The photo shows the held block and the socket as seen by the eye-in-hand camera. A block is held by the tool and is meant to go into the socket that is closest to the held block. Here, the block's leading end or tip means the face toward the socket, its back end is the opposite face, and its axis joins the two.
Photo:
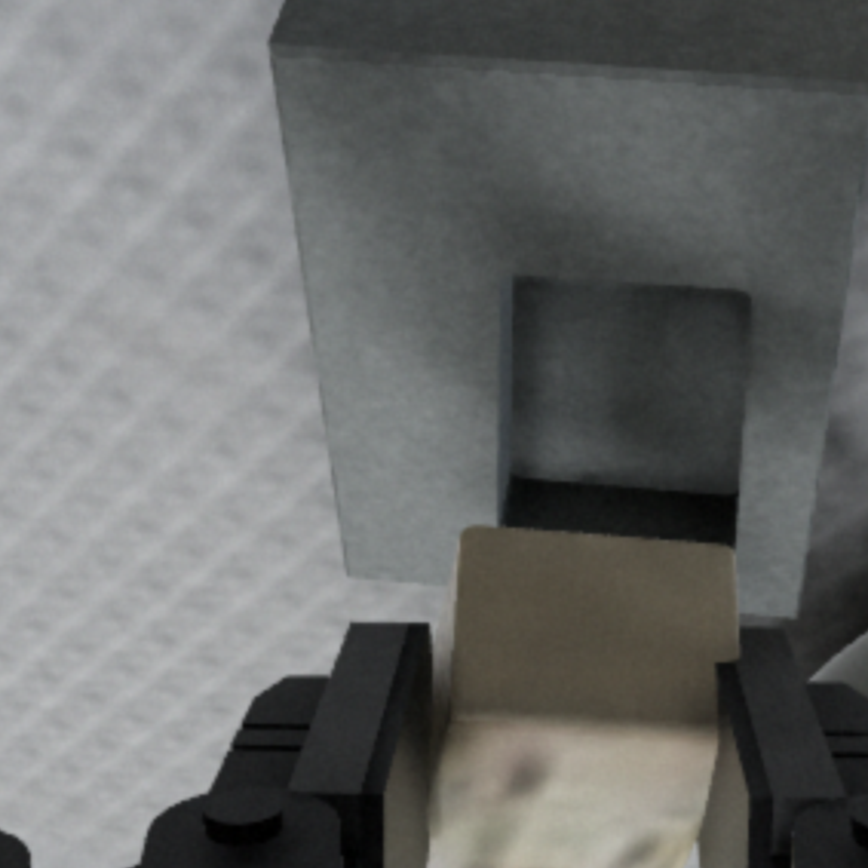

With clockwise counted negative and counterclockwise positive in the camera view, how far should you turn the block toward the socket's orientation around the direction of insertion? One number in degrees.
+8°
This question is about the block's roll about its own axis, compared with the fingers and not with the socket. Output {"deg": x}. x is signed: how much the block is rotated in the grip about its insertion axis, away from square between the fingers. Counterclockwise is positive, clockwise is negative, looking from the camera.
{"deg": -7}
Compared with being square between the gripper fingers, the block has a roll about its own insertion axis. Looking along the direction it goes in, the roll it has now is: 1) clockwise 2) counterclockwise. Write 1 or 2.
1
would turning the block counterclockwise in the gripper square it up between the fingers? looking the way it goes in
yes
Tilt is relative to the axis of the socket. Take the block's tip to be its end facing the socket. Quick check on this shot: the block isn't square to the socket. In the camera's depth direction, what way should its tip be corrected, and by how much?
Away from the camera, 7°
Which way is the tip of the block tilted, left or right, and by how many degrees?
Left, 6 degrees
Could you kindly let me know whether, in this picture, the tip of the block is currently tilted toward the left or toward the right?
The tip is tilted toward the left.
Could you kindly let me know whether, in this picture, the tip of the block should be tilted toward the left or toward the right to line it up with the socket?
The tip should be tilted toward the right.
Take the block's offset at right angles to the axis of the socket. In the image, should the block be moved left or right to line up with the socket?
Right
